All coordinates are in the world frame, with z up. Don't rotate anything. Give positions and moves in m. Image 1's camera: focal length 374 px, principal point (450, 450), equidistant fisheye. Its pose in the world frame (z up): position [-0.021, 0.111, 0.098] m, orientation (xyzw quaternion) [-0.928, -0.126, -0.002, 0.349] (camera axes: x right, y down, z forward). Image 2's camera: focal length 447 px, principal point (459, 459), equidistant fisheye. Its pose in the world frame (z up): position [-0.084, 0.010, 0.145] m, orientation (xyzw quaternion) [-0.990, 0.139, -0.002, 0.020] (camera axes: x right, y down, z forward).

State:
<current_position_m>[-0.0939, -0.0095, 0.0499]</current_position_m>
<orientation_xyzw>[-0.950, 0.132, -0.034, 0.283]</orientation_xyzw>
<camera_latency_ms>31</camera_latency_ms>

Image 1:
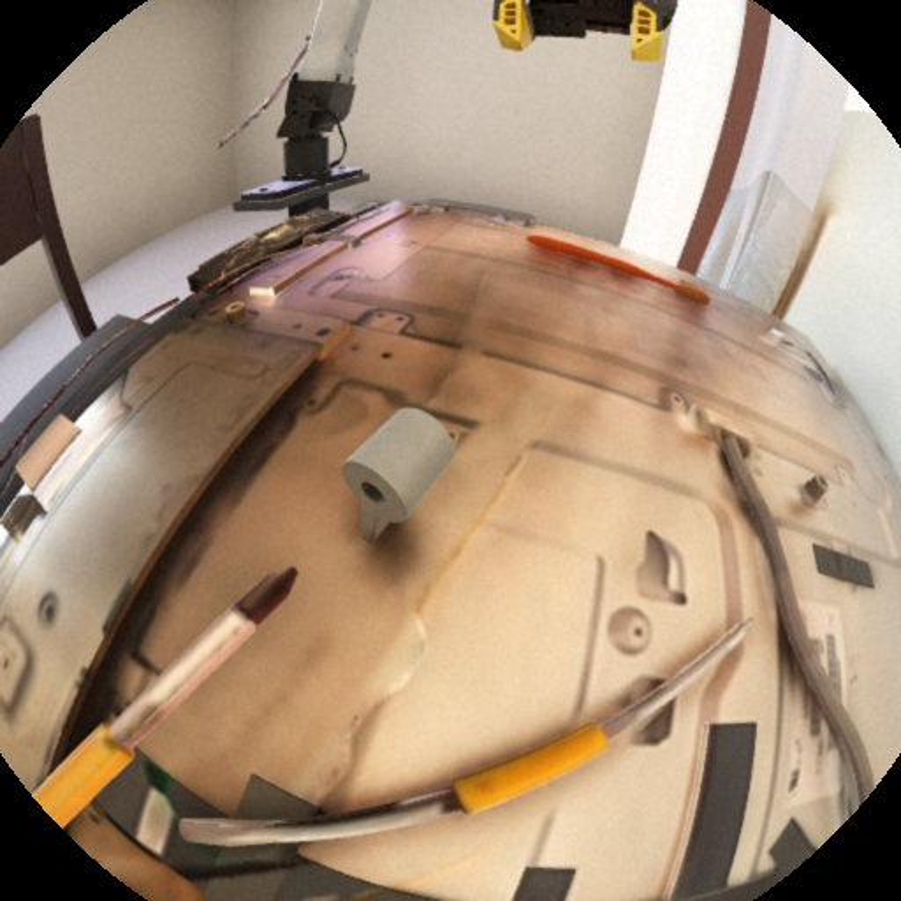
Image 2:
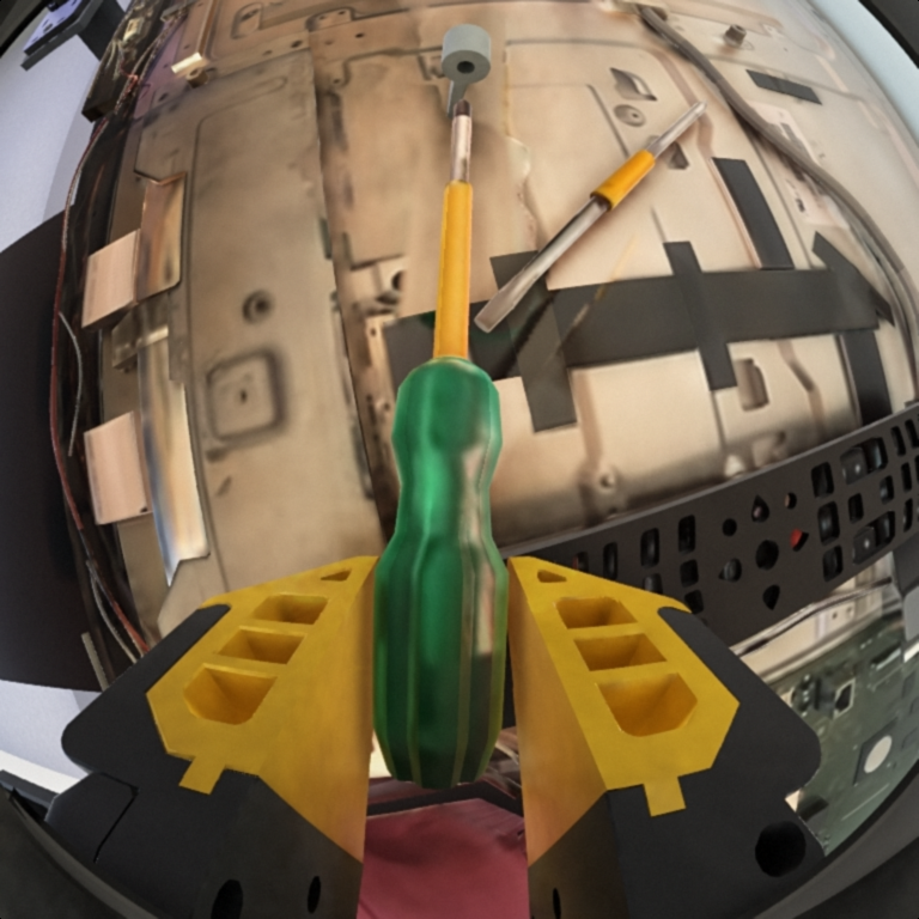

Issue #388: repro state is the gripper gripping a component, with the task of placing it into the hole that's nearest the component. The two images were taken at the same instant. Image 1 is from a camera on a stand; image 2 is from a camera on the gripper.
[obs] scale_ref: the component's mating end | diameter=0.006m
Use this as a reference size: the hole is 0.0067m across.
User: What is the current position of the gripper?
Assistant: [-0.0939, -0.0095, 0.0499]
